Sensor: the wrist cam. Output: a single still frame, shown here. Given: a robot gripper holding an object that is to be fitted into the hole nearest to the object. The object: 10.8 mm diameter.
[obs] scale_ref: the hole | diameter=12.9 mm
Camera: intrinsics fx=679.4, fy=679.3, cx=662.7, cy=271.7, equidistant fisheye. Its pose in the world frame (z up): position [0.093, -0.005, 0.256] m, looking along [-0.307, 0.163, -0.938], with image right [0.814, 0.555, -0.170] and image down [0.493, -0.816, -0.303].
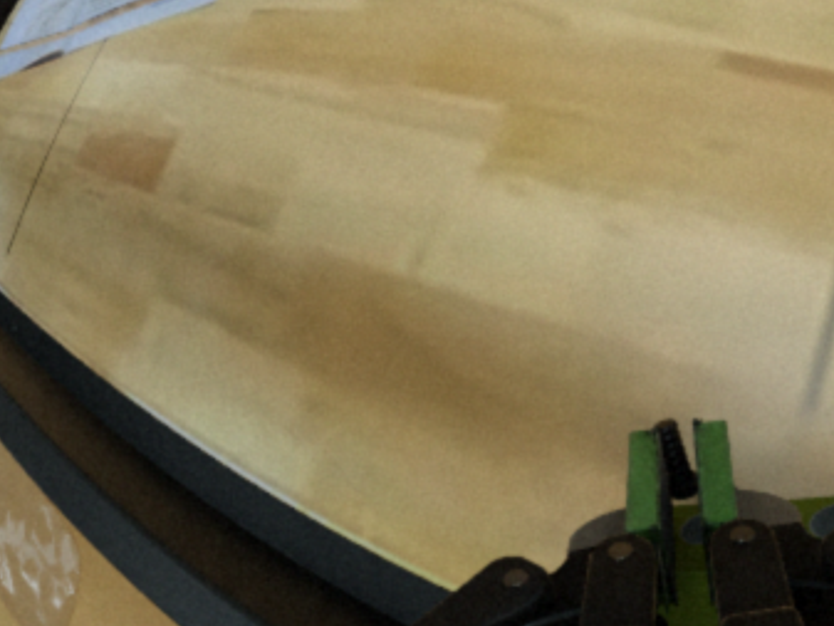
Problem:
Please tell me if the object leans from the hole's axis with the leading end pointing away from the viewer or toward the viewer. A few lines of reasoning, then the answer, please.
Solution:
Leading end at (686, 494)
10 mm back along its center line: (675, 458)
If it were straight, that would be at (675, 460)
The difference has a component of 1.8 px away from the viewer
At about 2.0 px/mm, that's 1.8 / 2.0 = 0.9 mm
Its tail end leans asin(0.9 / 10) = 5° that way, so its leading end points toward the viewer
So: Toward
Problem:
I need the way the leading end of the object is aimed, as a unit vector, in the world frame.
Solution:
[0.65, -0.60, -0.47]
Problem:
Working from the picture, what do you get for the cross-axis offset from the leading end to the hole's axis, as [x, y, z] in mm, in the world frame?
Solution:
[1.6, 1.5, 0.1]
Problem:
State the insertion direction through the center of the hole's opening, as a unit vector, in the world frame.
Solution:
[0.61, -0.58, -0.54]
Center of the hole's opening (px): (706, 527)
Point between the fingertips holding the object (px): (681, 461)
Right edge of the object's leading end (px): (705, 488)
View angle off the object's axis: 63 degrees
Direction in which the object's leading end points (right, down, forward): [0.28, 0.95, 0.14]
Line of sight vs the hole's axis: 55 degrees
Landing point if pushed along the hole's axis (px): (697, 528)
